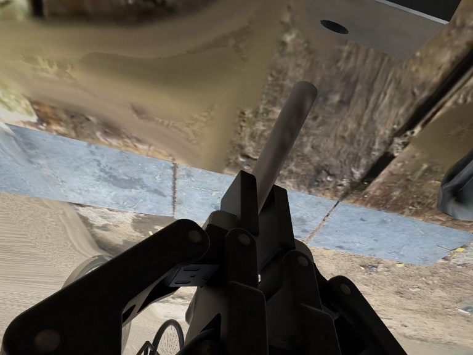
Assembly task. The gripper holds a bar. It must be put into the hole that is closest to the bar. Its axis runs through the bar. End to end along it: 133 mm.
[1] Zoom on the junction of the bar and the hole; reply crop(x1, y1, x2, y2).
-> crop(180, 0, 400, 220)
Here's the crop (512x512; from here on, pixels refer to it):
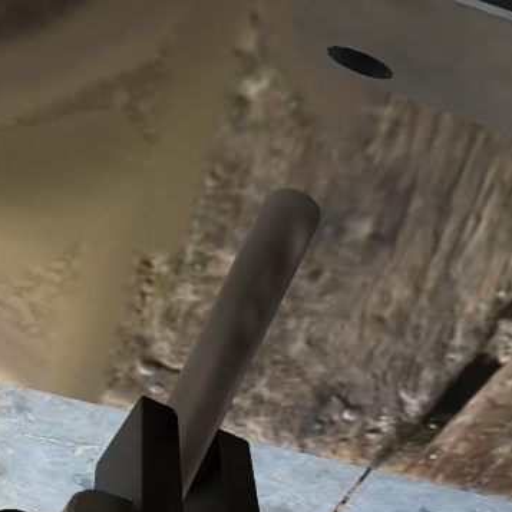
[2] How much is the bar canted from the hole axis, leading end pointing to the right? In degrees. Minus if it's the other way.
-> 1
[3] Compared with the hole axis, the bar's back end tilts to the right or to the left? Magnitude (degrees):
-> 1° left
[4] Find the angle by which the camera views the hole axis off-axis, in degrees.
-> 76
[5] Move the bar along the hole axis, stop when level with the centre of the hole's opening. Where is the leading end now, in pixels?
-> (360, 62)
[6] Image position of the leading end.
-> (300, 192)
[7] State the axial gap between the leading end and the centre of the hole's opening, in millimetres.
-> 25
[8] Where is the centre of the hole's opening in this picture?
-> (359, 63)
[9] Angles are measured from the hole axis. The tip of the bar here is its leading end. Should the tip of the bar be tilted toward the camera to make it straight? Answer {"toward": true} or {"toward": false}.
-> {"toward": true}
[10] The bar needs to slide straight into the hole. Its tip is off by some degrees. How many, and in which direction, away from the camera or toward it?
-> 7 degrees, away from the camera.
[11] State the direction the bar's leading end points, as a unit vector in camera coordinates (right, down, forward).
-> [0.42, -0.90, -0.13]
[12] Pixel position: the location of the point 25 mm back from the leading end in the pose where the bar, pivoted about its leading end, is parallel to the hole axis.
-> (247, 308)
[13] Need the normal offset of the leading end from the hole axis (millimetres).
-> 1
